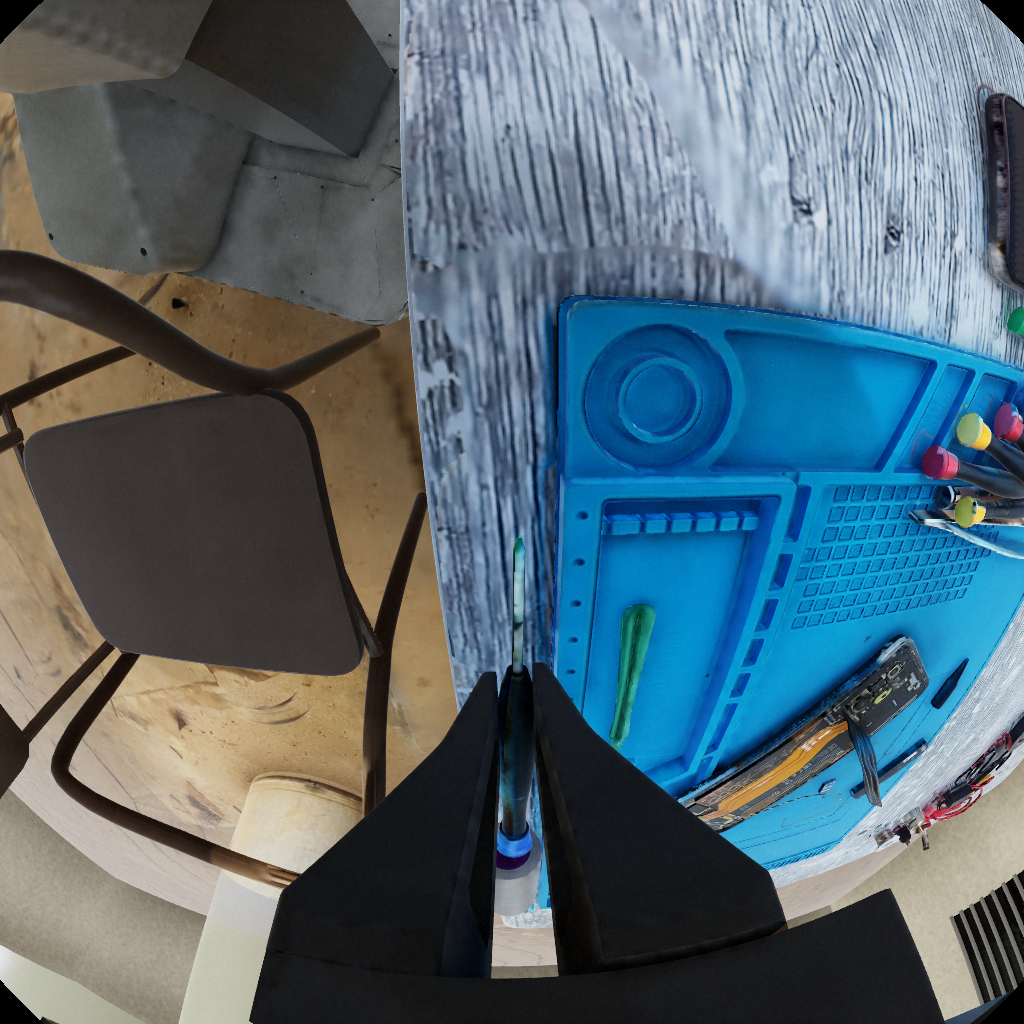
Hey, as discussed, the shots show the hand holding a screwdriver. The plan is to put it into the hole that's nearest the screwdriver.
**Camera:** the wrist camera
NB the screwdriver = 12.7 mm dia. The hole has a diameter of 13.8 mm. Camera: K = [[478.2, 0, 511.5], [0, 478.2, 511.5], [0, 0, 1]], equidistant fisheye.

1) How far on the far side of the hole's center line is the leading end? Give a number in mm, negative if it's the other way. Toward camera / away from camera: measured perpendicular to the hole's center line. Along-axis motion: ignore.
-0.2
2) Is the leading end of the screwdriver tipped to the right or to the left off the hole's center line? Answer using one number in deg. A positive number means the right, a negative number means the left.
0
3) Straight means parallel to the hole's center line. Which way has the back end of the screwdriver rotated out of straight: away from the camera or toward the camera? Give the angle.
Away from the camera, 5°
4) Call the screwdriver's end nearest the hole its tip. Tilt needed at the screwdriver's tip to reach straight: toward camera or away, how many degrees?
Away, 5°
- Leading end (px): [513, 843]
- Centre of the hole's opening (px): [507, 850]
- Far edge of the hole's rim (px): [507, 833]
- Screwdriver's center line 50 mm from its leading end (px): [515, 762]
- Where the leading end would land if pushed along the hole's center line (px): [513, 850]
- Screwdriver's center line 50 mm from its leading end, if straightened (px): [514, 774]
